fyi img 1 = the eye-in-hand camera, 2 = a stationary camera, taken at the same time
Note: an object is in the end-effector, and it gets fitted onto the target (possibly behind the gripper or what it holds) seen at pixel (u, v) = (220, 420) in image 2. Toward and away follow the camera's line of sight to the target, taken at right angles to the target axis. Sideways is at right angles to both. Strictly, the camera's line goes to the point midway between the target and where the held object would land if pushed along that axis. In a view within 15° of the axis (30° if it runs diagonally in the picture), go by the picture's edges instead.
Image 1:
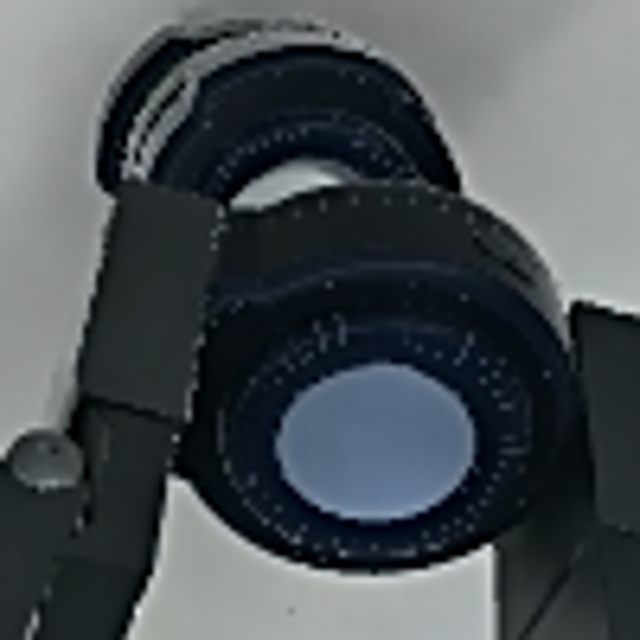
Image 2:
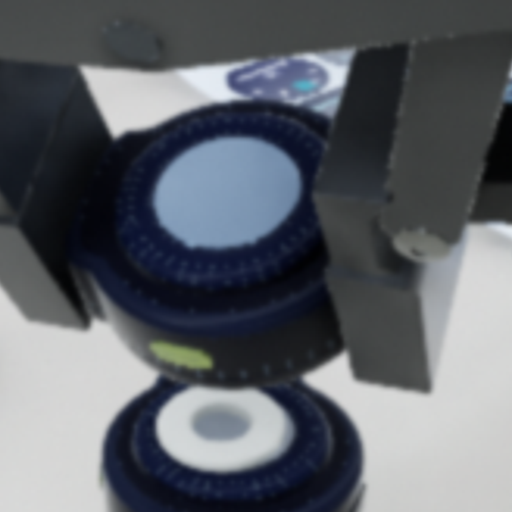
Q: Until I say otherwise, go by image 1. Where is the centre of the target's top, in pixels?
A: [298, 250]

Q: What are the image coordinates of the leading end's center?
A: [360, 336]

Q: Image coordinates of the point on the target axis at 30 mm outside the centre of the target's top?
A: [355, 360]

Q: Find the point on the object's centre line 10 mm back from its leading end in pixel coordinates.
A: [363, 422]

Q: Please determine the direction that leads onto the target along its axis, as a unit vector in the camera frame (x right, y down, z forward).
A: [-0.18, -0.14, 0.97]

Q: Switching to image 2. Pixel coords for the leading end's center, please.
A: [236, 269]

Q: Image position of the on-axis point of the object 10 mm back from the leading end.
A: [220, 204]

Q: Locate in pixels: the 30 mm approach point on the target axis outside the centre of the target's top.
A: [216, 179]

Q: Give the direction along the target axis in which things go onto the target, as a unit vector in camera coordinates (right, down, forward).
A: [0.06, 0.85, 0.52]

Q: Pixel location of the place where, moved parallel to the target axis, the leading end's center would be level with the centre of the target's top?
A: [238, 428]

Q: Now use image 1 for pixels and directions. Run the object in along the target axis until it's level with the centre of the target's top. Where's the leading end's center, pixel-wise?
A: [321, 265]

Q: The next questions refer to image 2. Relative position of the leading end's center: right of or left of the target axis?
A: Right

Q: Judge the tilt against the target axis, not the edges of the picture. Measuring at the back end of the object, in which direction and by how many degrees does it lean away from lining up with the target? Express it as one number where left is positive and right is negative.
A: +9°

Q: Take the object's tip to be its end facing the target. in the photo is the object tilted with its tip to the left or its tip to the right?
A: right

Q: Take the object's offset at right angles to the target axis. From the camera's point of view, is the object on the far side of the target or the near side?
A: The near side

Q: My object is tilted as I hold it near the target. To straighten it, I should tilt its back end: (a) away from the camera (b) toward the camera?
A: a
